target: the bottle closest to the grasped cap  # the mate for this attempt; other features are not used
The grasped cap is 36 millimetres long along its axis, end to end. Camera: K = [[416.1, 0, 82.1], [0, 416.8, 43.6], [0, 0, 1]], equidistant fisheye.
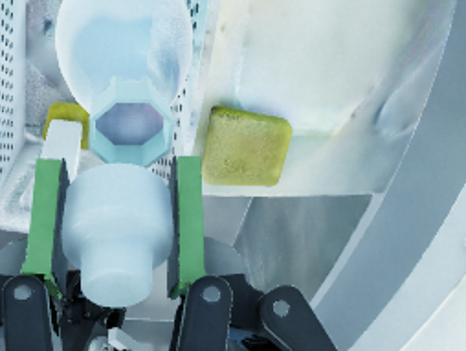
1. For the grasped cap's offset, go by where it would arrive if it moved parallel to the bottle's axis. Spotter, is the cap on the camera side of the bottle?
No
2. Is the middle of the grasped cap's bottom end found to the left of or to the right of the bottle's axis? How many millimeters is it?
4.9 mm left
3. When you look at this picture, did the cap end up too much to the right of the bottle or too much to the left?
left
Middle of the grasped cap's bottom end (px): (117, 201)
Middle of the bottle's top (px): (131, 136)
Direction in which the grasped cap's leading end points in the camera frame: [0.07, -0.38, 0.92]
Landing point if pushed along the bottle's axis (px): (117, 182)
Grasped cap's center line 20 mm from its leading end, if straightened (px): (117, 245)
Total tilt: 2.9°
